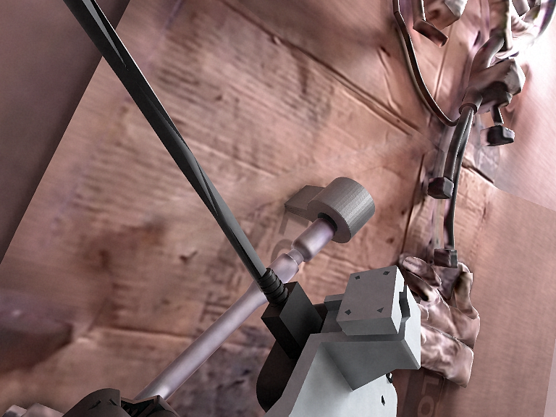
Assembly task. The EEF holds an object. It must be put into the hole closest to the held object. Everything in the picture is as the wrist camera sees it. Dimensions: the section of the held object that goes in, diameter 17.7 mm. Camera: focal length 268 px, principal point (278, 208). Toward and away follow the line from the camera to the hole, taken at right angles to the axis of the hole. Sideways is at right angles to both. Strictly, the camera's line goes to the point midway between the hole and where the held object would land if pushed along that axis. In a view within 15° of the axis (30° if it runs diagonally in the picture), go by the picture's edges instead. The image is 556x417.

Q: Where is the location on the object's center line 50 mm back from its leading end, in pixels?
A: (279, 272)

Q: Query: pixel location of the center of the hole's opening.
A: (327, 222)

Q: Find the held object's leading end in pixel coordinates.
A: (326, 227)

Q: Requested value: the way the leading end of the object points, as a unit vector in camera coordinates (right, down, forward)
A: [0.70, -0.57, 0.44]

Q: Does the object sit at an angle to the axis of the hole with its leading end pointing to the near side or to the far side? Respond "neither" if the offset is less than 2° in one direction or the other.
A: far side

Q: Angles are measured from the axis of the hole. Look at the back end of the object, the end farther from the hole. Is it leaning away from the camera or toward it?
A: Toward it

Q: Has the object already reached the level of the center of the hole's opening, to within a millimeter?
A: no

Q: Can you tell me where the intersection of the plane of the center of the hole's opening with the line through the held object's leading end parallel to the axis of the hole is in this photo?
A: (329, 224)

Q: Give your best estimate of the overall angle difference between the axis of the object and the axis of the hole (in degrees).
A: 4°
